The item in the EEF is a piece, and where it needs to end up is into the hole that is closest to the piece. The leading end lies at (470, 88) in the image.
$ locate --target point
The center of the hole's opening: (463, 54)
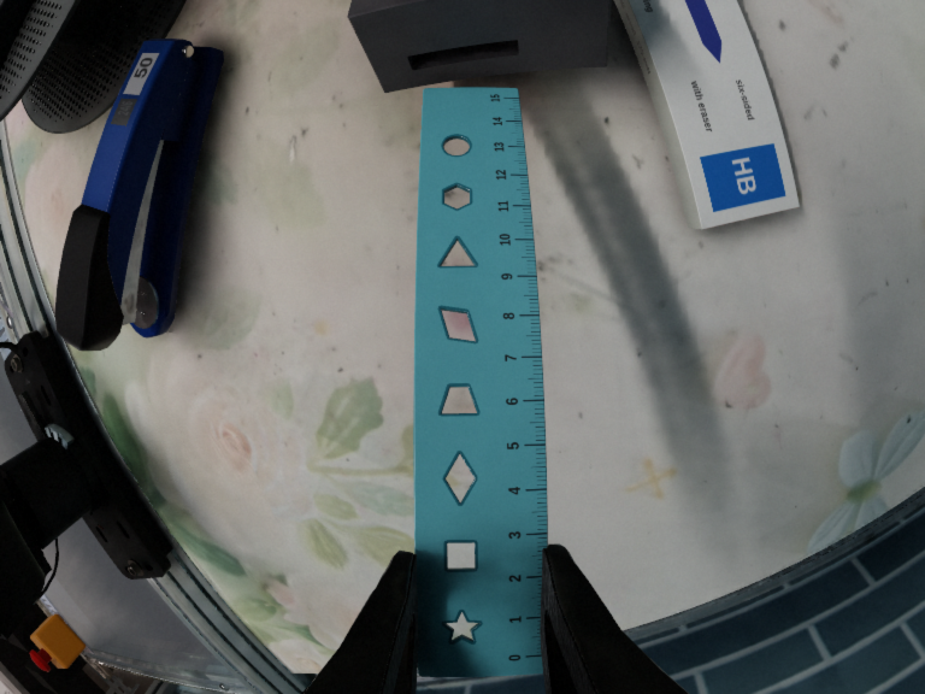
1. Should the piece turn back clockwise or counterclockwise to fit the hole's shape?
counterclockwise
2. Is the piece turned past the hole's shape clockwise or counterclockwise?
clockwise
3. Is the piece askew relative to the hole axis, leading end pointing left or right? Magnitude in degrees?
1 degree right
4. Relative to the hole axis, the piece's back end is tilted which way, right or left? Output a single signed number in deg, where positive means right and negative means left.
-1
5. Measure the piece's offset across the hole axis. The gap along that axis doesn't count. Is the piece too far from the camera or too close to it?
Too far from the camera, by 8 mm.
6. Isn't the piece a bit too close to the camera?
No
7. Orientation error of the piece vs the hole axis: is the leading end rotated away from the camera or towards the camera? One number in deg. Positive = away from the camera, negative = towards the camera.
0
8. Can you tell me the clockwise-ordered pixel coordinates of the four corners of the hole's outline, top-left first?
(406, 56), (518, 39), (520, 54), (412, 70)
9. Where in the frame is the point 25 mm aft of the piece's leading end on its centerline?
(472, 148)
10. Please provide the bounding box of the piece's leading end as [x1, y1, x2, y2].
[423, 87, 518, 91]
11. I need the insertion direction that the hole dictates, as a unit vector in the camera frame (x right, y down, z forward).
[-0.02, -0.97, 0.24]
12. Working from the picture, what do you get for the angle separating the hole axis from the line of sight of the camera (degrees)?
39
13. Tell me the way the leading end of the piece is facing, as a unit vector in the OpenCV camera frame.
[-0.01, -0.97, 0.25]
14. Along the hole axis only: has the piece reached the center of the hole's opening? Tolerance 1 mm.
No
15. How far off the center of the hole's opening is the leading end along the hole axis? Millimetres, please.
8 mm
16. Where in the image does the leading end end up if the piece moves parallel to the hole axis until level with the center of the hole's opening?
(470, 72)
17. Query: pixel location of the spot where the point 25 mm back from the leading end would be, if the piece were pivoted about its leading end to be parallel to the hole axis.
(473, 148)
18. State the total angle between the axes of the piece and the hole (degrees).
1
